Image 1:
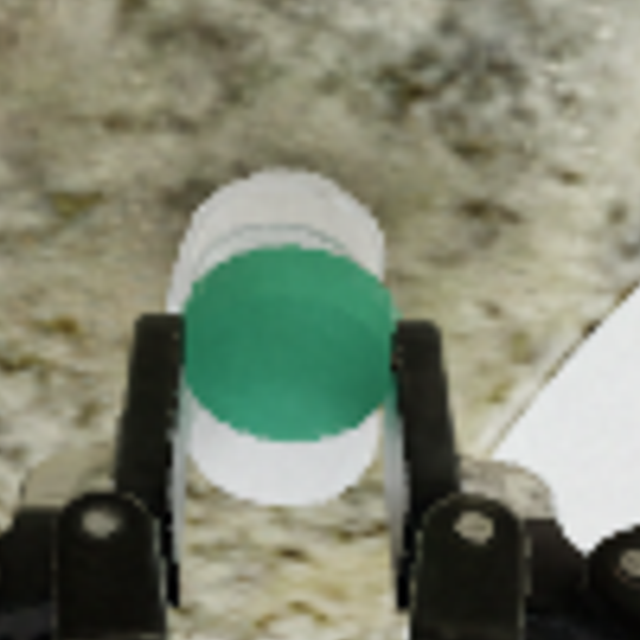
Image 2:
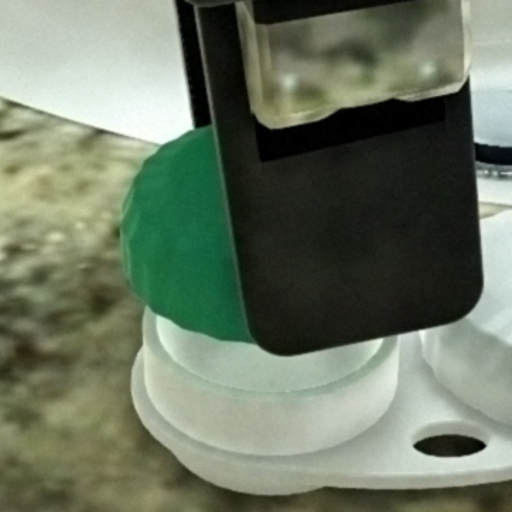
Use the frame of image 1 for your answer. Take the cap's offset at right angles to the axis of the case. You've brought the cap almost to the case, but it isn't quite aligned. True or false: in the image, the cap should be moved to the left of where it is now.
True
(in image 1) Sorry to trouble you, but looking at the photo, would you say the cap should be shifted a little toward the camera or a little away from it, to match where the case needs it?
toward
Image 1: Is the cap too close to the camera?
No.
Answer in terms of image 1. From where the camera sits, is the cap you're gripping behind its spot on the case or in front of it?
Behind
